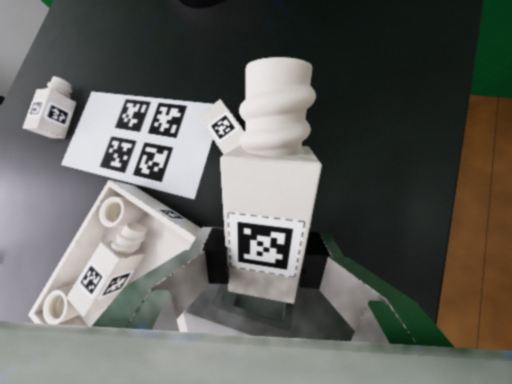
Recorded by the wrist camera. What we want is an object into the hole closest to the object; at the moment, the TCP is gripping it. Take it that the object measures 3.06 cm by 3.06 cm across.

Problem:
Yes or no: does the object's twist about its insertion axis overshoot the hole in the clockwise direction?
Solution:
No

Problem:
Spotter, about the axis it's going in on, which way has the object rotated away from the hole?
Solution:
Counterclockwise

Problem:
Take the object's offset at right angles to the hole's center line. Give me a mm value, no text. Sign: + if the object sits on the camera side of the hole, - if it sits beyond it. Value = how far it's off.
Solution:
2.5

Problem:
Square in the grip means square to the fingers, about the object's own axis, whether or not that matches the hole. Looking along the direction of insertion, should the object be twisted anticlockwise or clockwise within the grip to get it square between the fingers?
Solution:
anticlockwise

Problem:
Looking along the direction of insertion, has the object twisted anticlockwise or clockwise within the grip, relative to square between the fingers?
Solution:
clockwise

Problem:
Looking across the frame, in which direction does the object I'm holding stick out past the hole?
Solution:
To the right.

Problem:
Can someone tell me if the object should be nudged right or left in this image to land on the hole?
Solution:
It should be nudged left.
